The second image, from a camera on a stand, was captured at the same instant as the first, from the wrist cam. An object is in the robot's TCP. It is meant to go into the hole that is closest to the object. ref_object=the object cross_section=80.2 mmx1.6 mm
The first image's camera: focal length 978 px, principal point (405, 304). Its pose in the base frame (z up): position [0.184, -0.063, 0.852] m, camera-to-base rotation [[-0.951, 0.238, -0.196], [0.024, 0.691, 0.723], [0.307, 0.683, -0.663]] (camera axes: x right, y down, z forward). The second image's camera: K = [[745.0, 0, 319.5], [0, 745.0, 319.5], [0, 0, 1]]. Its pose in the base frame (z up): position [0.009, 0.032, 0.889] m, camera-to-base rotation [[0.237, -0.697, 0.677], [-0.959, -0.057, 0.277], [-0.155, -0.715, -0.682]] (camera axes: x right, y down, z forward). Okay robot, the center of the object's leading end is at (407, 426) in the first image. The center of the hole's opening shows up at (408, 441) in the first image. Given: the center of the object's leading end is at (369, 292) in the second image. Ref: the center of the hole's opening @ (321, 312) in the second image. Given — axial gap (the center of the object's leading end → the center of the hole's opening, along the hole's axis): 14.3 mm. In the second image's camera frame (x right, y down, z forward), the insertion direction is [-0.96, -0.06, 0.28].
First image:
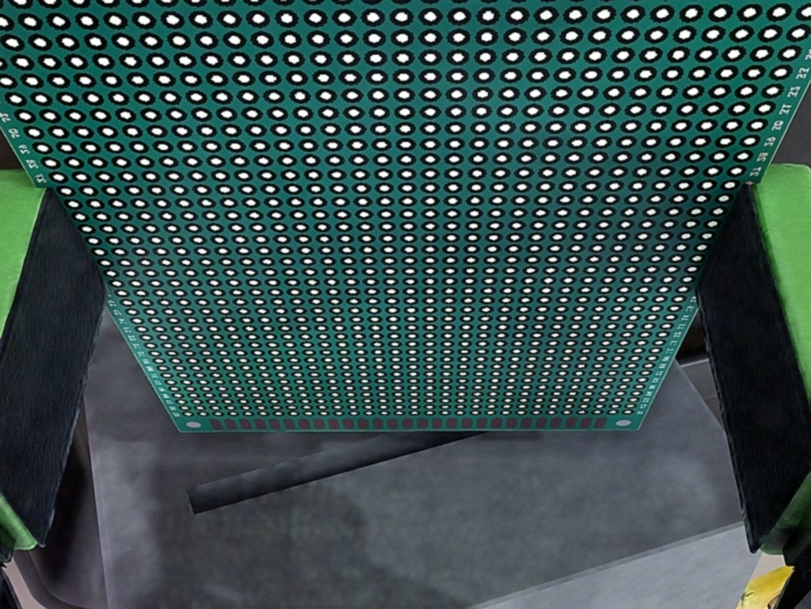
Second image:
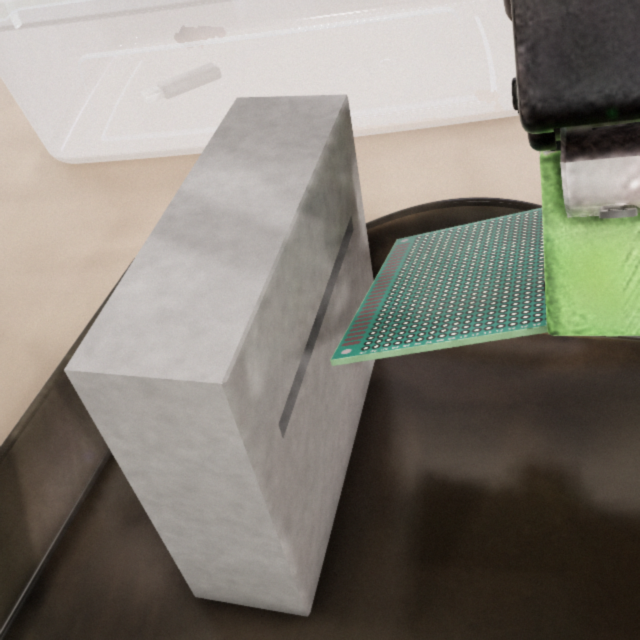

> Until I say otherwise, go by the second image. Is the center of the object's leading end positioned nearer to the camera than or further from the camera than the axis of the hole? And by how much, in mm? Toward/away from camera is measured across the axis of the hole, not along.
Nearer, 3.4 mm
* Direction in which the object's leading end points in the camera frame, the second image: [-0.91, 0.17, 0.38]
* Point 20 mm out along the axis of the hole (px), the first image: (405, 374)
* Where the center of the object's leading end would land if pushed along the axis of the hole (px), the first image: (409, 473)
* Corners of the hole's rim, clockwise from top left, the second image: (351, 214), (353, 229), (282, 439), (278, 424)
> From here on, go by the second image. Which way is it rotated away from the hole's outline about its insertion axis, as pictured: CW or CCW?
CW
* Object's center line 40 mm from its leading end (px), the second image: (517, 263)
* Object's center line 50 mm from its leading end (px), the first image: (400, 281)
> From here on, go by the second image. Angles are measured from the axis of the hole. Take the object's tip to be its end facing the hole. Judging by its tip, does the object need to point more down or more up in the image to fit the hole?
up
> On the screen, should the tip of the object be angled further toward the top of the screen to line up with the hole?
Yes
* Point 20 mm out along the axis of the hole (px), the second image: (391, 316)
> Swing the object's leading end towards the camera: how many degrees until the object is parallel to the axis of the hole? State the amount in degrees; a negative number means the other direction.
+7
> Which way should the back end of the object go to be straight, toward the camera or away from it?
Away from the camera, by 7°.
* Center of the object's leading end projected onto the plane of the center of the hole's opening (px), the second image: (319, 289)
